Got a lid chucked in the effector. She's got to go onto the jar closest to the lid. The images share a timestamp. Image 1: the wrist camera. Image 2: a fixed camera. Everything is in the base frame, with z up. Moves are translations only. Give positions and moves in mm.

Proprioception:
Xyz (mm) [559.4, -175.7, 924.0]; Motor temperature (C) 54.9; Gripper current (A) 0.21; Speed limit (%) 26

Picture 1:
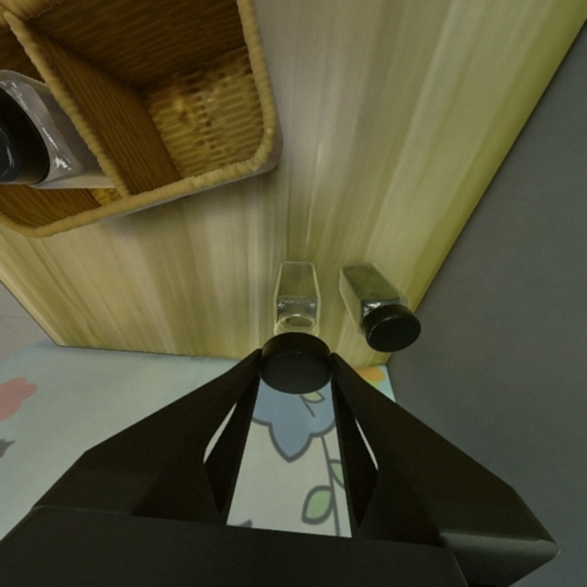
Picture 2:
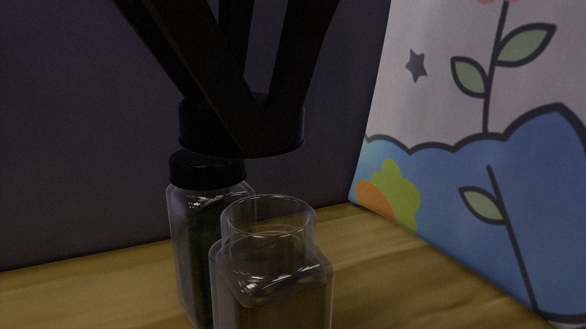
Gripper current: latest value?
0.21 A
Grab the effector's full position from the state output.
[559.4, -175.7, 924.0]
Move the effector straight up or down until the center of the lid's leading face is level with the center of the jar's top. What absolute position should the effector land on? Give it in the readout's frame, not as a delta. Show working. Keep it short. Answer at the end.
Now at [559.4, -175.7, 924.0]
Move by [0.0, 0.0, -31.6]
x: 559.4 + 0.0 = 559.4
y: -175.7 + 0.0 = -175.7
z: 924.0 - 31.6 = 892.4
=> [559.4, -175.7, 892.4]
